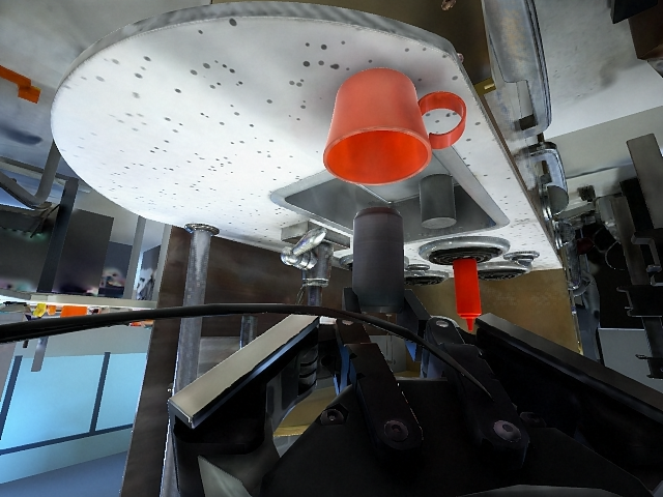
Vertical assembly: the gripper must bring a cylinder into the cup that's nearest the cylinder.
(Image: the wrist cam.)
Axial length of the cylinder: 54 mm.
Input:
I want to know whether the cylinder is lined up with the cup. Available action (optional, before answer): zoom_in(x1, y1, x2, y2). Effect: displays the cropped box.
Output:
zoom_in(200, 50, 520, 370)
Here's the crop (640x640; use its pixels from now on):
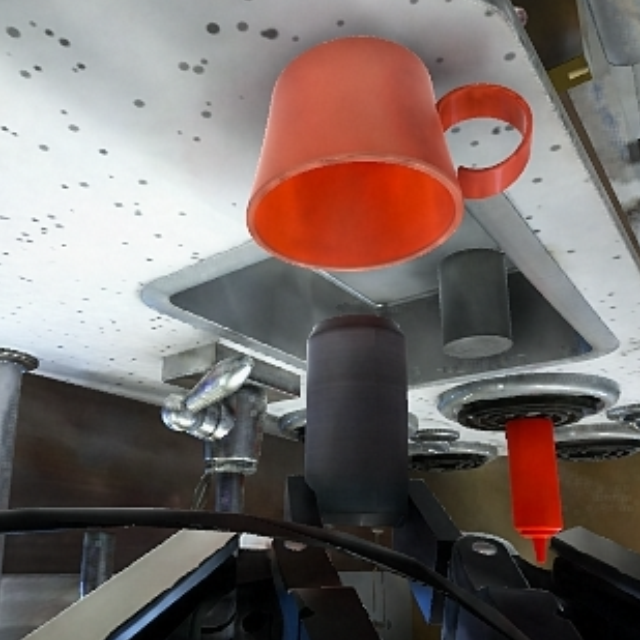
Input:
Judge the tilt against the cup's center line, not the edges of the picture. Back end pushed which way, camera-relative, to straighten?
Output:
Toward the camera.
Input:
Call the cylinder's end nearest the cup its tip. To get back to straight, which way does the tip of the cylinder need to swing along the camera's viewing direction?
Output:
Away from the camera
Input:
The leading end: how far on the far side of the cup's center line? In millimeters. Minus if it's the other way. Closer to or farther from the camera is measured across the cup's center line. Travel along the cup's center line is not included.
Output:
11.4
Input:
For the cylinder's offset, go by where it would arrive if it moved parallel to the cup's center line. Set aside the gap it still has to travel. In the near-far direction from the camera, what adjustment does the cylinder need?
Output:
Move it nearer the camera.
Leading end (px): (356, 328)
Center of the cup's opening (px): (352, 224)
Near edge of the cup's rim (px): (351, 162)
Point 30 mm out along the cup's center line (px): (354, 327)
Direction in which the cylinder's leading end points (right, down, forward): [0.03, -0.98, 0.20]
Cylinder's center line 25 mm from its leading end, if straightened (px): (357, 415)
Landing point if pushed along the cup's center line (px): (354, 244)
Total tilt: 3°
